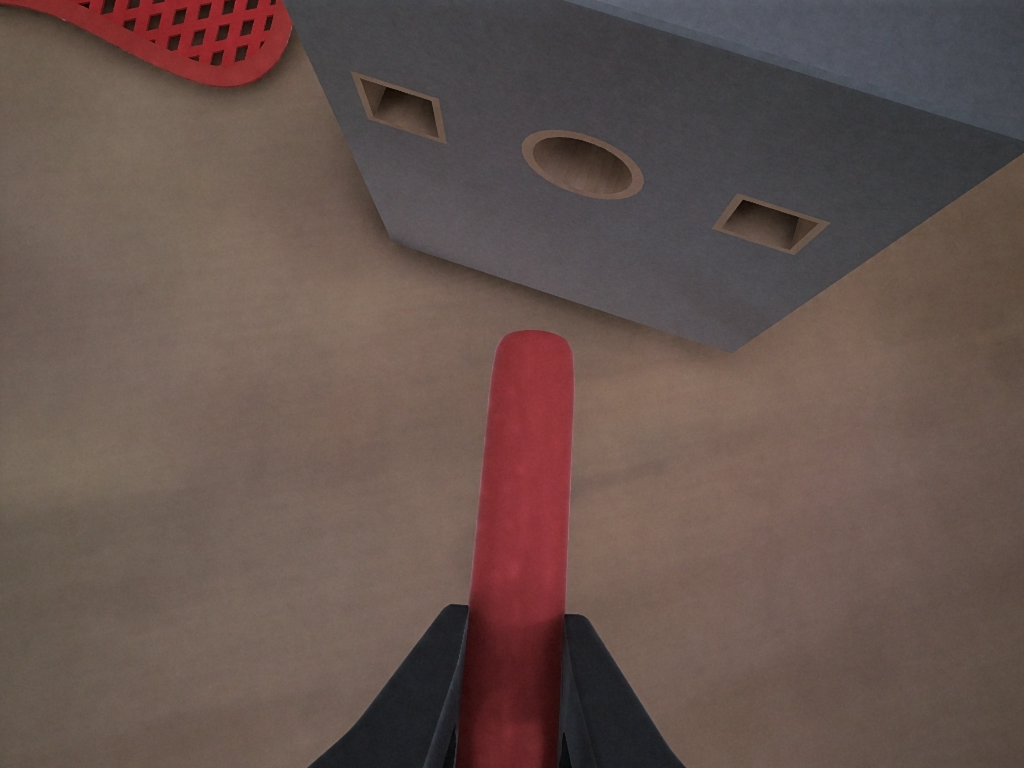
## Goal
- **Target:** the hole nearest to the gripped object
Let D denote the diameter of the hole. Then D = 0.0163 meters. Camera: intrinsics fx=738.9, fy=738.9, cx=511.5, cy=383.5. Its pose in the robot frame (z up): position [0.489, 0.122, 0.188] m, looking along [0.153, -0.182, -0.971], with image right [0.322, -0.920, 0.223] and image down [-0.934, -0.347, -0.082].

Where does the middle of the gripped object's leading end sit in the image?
[535, 343]
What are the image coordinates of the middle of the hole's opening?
[581, 167]
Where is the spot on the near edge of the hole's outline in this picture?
[589, 142]
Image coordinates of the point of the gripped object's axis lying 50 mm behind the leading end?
[511, 681]
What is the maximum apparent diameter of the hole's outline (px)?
104 px
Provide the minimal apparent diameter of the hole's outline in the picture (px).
48 px
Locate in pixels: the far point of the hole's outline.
[575, 188]
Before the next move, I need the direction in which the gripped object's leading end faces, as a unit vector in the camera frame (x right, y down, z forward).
[0.07, -0.94, 0.34]
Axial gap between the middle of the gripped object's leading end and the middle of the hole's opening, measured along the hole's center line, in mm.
27.8 mm
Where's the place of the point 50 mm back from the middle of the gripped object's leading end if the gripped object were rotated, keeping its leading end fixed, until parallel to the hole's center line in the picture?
[428, 655]
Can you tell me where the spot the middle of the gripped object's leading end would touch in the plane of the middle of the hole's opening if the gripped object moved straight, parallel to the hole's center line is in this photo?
[588, 186]
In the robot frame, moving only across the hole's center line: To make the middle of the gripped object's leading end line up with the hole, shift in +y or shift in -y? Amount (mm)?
+y, 3.1 mm
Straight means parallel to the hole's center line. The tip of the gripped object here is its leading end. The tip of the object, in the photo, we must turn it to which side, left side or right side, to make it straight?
right
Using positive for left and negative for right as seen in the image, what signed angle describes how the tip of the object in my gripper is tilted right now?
14°
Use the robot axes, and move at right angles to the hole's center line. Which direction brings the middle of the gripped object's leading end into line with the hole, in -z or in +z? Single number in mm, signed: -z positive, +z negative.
-5.3
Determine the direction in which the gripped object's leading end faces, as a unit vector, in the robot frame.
[0.95, 0.20, -0.24]
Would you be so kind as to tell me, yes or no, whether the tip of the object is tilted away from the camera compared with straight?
Yes
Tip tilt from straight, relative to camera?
12° away from the camera.
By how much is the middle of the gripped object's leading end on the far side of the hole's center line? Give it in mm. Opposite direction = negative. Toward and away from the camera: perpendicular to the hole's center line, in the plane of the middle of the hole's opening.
5.8
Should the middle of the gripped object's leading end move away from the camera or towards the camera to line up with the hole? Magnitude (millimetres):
Towards, 5.8 mm
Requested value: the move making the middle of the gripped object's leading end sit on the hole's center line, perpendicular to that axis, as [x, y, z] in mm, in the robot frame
[0.0, 3.1, 5.3]
